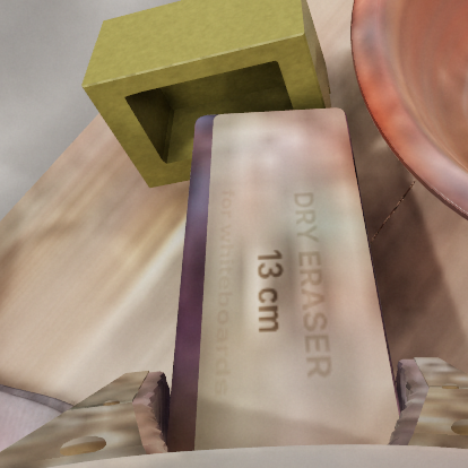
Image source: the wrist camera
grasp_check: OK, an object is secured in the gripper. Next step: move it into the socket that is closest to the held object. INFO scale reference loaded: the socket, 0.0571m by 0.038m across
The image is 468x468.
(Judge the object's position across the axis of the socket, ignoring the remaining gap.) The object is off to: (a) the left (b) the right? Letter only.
b
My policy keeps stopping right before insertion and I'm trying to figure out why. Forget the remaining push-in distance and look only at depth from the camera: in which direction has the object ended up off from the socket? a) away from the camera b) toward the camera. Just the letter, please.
a
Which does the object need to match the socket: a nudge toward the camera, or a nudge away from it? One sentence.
It needs a nudge toward the camera.
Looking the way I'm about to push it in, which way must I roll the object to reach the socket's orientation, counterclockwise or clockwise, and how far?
Counterclockwise, 13°.
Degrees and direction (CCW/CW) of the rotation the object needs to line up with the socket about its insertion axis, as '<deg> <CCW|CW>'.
13 CCW
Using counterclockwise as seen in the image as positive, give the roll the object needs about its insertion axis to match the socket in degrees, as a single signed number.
13
